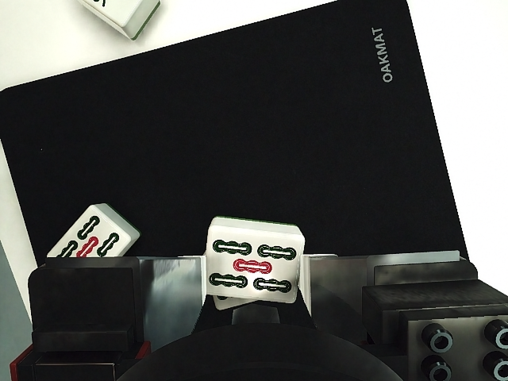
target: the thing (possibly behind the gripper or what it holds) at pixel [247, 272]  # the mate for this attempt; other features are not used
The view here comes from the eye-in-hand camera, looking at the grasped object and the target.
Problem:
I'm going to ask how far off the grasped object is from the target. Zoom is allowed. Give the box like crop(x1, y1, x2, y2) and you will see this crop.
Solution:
crop(130, 90, 360, 320)
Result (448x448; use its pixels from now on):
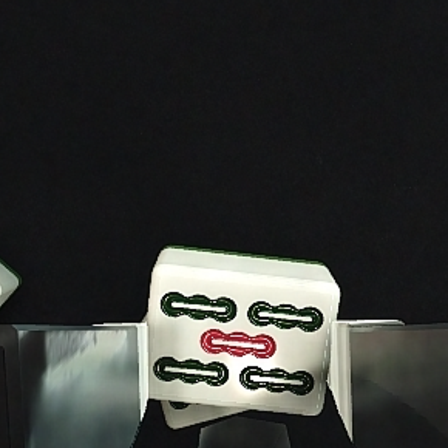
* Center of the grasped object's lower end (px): (237, 312)
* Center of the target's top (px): (228, 356)
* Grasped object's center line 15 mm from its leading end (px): (238, 333)
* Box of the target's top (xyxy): [139, 281, 317, 430]
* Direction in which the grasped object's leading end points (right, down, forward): [-0.02, -0.15, 0.99]
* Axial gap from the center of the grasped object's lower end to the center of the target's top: 9 mm
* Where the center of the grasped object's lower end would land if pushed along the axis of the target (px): (237, 305)
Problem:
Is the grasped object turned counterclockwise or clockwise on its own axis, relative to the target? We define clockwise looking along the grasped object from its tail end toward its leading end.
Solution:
Clockwise
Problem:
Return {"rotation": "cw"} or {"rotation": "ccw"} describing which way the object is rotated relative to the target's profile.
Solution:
{"rotation": "cw"}
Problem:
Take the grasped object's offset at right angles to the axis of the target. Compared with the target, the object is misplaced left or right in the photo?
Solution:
Right
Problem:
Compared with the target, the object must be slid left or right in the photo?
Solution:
Left
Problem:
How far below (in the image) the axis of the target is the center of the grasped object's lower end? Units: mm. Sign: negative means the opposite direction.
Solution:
-14
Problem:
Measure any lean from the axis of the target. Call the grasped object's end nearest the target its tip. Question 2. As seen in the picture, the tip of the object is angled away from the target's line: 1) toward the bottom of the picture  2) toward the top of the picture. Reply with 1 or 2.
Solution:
2
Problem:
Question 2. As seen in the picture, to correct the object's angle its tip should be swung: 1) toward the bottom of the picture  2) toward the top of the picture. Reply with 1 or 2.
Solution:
1
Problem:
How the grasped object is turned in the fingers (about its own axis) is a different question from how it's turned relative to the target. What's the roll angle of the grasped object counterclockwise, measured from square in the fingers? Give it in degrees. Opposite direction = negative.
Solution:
-7.5
